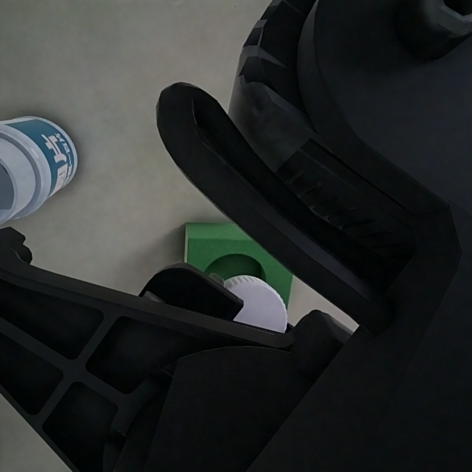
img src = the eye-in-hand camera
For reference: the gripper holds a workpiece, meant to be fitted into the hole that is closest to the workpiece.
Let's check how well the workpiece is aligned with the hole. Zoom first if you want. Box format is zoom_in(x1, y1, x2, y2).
zoom_in(150, 180, 320, 350)
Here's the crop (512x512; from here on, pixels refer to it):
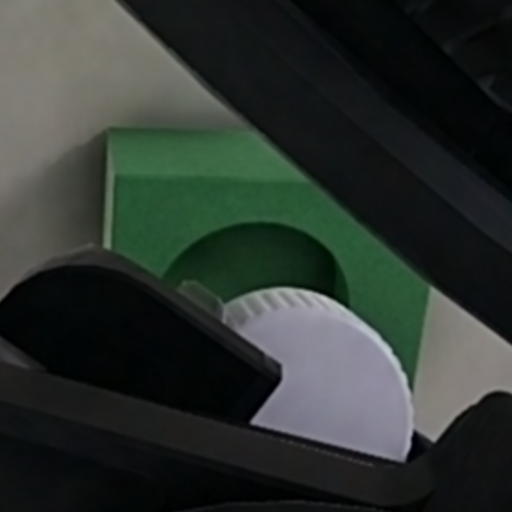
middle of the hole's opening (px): (251, 313)

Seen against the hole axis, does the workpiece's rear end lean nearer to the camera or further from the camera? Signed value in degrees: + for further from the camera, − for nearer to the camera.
-20

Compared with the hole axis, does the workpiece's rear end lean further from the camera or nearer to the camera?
nearer
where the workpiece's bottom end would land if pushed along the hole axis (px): (252, 315)
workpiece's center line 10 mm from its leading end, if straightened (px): (291, 432)
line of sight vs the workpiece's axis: 17 degrees
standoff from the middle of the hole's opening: 27 mm
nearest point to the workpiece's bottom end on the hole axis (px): (278, 393)
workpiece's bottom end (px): (279, 395)
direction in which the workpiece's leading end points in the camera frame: [-0.14, -0.03, 0.99]
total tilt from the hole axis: 20 degrees
